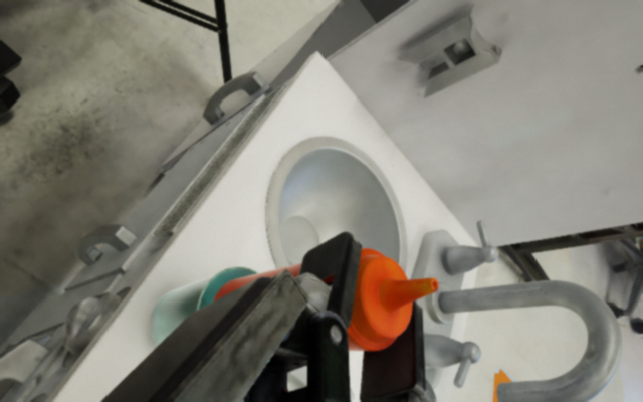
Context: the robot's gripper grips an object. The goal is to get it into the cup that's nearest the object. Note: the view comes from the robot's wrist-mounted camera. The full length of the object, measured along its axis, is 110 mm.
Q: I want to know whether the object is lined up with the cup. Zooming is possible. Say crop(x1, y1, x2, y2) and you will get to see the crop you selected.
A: crop(80, 22, 460, 402)
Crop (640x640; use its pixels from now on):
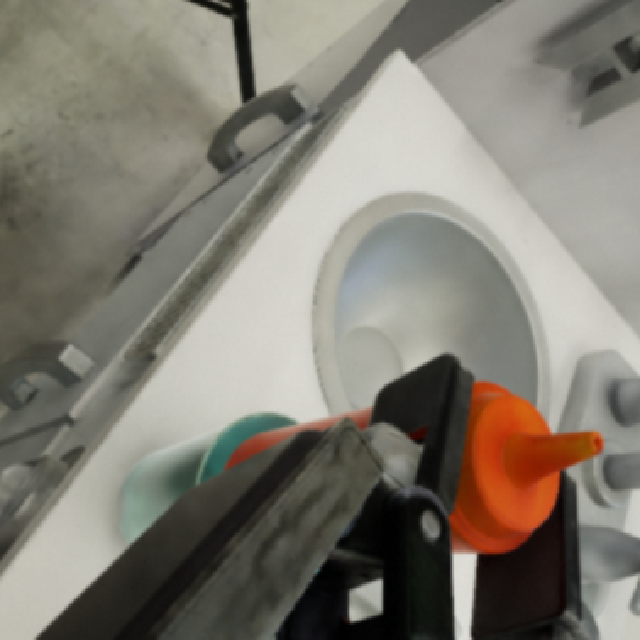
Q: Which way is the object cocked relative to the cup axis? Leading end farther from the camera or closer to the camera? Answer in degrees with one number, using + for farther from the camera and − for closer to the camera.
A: -1
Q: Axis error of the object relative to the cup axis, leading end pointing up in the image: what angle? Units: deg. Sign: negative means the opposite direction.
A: -1
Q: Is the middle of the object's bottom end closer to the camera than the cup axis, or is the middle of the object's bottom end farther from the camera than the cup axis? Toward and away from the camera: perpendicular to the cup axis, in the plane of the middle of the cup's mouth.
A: closer
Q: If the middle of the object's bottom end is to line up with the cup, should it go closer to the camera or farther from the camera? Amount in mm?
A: farther, 2.0 mm
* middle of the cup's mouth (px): [270, 493]
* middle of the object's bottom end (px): [272, 492]
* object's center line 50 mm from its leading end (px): [385, 477]
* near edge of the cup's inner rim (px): [198, 501]
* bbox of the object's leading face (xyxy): [218, 432, 320, 554]
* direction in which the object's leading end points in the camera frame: [-0.67, 0.25, 0.70]
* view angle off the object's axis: 32°
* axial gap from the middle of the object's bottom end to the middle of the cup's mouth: 4.1 mm
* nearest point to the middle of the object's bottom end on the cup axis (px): [278, 492]
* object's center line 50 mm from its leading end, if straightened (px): [383, 480]
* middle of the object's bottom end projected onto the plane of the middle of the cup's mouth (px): [264, 492]
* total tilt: 1°
